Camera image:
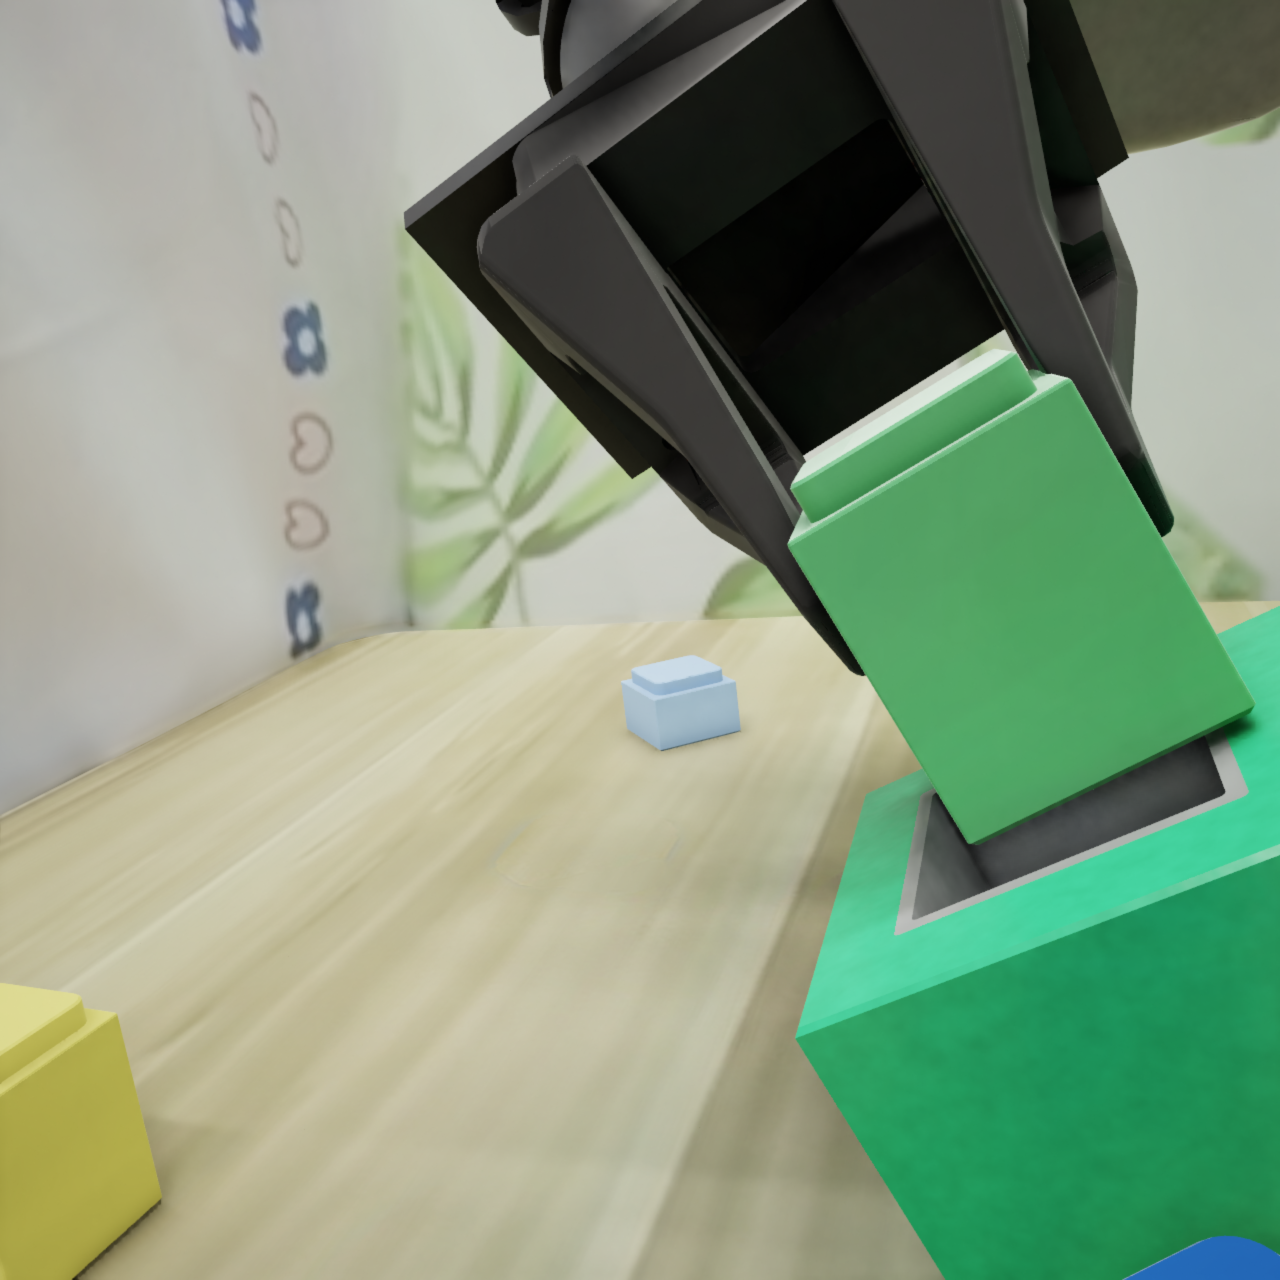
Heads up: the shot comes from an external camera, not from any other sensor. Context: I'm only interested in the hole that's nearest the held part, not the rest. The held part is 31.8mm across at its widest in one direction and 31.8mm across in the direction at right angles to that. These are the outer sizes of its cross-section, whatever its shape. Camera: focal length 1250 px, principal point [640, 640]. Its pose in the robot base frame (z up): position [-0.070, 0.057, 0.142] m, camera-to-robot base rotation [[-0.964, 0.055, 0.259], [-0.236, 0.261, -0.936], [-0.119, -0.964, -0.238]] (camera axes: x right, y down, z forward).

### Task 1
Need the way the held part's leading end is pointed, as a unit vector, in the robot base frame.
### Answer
[-0.44, 0.00, -0.90]

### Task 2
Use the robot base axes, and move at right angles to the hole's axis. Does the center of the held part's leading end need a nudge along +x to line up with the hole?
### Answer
Yes

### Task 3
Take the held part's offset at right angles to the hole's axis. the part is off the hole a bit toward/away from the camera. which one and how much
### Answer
away, 8.0 mm

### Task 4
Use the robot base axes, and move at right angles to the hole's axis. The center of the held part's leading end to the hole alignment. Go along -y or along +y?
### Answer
+y

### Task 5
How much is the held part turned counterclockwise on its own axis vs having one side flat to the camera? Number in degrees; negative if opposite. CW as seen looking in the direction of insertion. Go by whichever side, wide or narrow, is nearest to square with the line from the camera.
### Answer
-1

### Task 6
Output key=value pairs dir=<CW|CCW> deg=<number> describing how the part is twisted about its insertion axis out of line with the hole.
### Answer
dir=CCW deg=7

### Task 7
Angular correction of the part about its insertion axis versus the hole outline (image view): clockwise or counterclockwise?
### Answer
clockwise

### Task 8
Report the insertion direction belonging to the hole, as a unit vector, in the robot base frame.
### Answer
[-0.43, 0.00, -0.90]

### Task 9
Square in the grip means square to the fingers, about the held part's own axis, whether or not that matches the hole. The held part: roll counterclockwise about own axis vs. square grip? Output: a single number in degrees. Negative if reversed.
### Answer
0

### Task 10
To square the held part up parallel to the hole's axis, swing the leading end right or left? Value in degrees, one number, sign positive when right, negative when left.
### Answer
-1
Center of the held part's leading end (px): [1087, 736]
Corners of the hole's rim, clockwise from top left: [932, 794], [1184, 682], [1226, 794], [911, 921]
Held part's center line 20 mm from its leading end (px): [1000, 588]
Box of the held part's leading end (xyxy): [955, 636, 1261, 851]
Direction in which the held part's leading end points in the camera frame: [0.53, 0.84, 0.10]
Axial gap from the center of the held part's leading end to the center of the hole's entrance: 1.5 mm
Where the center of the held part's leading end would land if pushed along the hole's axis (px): [1093, 747]
